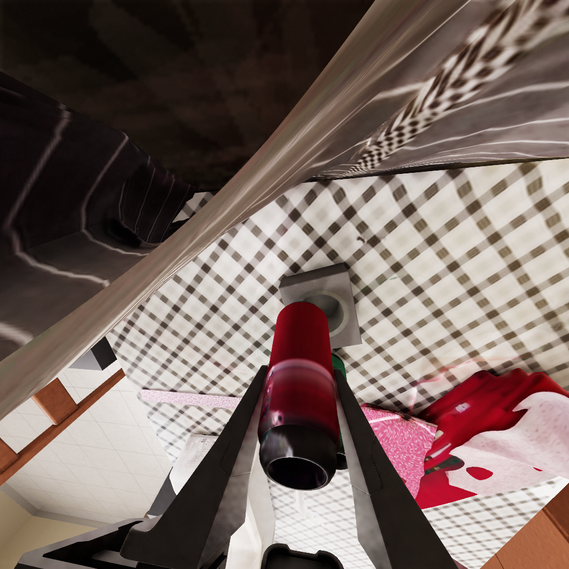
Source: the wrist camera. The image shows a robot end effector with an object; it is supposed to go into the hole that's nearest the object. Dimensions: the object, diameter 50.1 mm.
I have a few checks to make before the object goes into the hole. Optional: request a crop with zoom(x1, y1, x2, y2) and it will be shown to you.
zoom(130, 260, 430, 560)
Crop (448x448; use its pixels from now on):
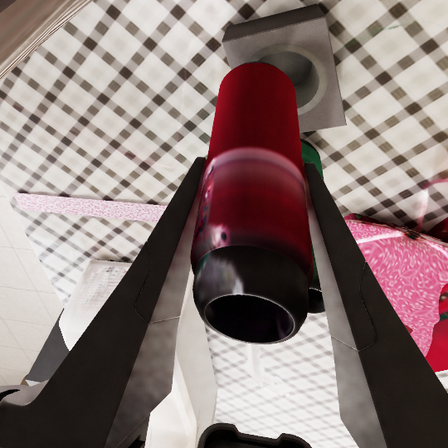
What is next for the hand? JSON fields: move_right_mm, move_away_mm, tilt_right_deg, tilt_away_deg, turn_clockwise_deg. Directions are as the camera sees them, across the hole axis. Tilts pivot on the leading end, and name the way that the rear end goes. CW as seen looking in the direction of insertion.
{"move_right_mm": 19.2, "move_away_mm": 6.5, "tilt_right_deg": 0, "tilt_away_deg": -1, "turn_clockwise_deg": 0}
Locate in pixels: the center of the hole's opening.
(283, 82)
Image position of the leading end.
(256, 89)
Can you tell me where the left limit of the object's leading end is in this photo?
(224, 90)
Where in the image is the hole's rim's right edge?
(319, 81)
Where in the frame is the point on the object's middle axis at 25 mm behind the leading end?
(255, 113)
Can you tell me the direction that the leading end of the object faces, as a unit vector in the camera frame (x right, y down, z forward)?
[0.11, -0.37, 0.92]
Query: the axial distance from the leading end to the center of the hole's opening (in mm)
20
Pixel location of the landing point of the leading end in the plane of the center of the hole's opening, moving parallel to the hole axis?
(257, 75)
